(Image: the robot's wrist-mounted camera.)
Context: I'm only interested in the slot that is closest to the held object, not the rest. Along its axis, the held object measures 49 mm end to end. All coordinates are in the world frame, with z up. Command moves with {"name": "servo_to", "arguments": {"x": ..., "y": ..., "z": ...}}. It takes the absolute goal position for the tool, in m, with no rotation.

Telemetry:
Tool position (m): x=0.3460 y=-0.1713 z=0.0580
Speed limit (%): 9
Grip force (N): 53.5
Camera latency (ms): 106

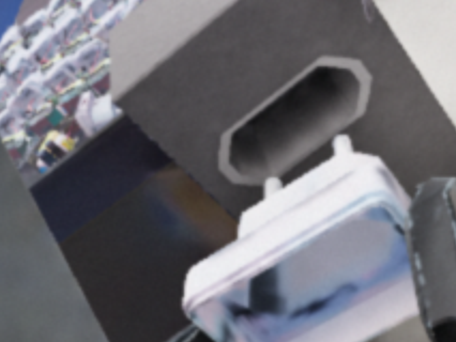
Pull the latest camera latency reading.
106 ms
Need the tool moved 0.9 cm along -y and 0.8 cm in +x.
{"name": "servo_to", "arguments": {"x": 0.3540, "y": -0.1803, "z": 0.0580}}
